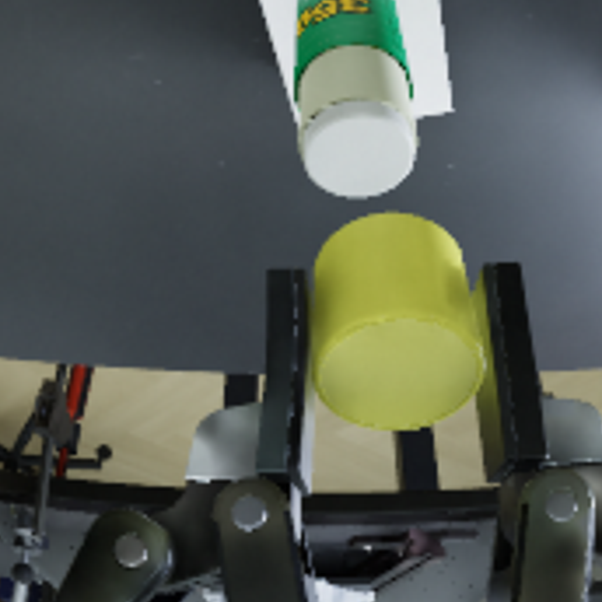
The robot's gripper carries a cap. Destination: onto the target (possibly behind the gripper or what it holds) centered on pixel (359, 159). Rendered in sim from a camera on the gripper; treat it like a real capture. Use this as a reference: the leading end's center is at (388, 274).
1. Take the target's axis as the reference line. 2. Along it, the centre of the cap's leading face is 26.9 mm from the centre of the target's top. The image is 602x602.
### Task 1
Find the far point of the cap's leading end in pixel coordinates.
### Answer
(393, 329)
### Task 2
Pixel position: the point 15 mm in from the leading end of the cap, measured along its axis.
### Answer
(394, 324)
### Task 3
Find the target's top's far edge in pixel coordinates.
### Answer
(363, 199)
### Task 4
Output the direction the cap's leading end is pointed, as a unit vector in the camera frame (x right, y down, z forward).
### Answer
[0.00, -0.52, 0.85]
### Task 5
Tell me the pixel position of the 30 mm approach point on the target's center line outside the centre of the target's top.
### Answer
(368, 262)
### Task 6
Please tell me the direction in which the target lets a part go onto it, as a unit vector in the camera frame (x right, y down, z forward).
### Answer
[-0.03, -0.69, 0.72]
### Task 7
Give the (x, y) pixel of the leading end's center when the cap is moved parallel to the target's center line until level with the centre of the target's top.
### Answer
(378, 183)
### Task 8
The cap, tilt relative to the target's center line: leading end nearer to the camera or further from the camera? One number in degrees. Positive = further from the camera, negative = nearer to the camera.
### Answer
13
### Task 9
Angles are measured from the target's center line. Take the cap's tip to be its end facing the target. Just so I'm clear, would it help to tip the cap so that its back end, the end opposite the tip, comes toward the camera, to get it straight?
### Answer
No
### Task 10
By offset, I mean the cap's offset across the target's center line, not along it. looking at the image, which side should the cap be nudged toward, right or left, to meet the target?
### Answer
left
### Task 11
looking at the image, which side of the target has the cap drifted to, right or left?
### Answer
right
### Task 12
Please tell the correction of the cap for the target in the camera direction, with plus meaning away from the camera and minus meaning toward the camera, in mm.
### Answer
-8.1 mm
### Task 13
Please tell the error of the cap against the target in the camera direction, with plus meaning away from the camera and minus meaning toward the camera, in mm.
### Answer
+8.1 mm
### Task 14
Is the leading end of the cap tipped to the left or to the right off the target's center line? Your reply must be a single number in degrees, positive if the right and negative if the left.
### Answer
0
